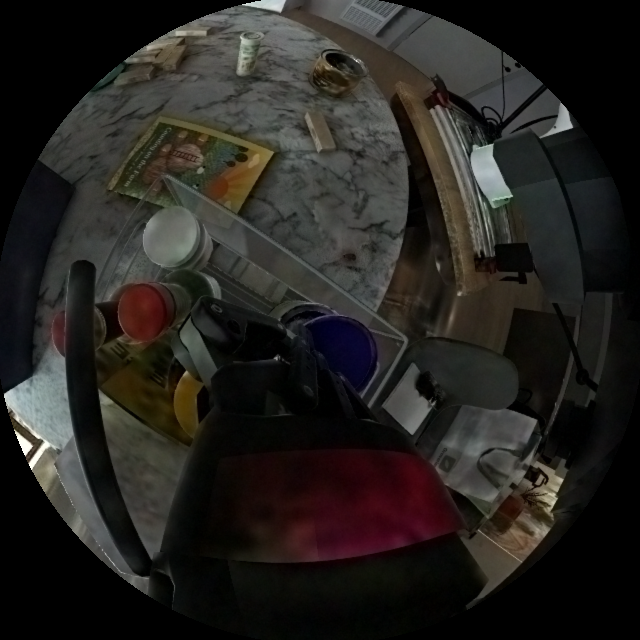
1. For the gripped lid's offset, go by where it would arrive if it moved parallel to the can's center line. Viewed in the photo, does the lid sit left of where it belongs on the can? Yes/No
No

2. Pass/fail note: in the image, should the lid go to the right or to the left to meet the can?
To the left

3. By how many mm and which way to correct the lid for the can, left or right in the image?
3.6 mm left

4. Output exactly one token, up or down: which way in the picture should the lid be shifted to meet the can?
up

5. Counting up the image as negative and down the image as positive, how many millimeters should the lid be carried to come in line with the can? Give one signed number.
-6.0 mm

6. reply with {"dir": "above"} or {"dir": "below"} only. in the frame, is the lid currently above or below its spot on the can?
{"dir": "below"}

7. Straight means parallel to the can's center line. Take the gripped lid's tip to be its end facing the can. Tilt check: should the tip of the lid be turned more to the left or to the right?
left

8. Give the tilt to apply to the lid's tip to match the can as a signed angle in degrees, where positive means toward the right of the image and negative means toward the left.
-7°

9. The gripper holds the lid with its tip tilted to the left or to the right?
The tip is tilted to the right.

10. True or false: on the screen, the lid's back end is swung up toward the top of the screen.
False
